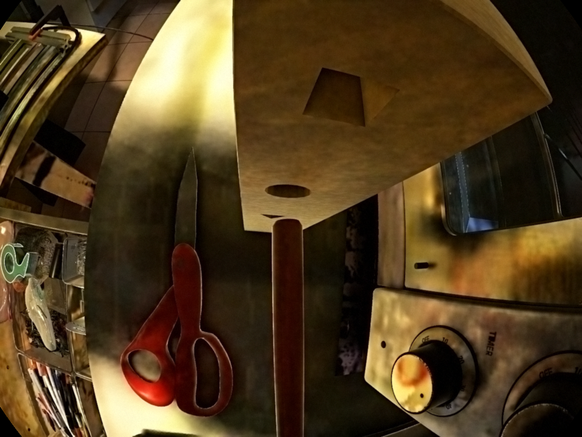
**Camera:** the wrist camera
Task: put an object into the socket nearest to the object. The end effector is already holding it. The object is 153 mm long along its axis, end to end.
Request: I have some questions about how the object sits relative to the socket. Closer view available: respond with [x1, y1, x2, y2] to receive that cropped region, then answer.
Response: [220, 160, 440, 380]
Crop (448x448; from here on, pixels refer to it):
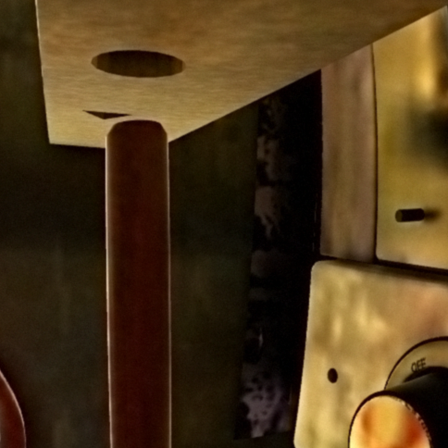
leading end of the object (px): (137, 124)
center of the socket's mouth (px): (138, 65)
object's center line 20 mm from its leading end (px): (138, 265)
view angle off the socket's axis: 74°
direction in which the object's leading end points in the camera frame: [-0.01, -0.98, 0.19]
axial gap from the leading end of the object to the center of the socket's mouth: 6 mm
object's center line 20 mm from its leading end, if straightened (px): (129, 265)

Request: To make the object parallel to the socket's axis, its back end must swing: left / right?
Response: left

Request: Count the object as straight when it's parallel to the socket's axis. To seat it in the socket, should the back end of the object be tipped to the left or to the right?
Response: left

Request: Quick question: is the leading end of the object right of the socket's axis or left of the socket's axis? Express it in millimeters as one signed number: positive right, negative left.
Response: 0

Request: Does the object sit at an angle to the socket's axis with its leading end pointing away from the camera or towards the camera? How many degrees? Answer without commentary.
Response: away, 1°

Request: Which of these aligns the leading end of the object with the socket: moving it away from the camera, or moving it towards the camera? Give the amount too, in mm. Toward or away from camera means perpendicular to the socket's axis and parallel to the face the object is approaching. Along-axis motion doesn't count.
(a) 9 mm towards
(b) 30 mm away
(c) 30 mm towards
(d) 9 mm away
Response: a
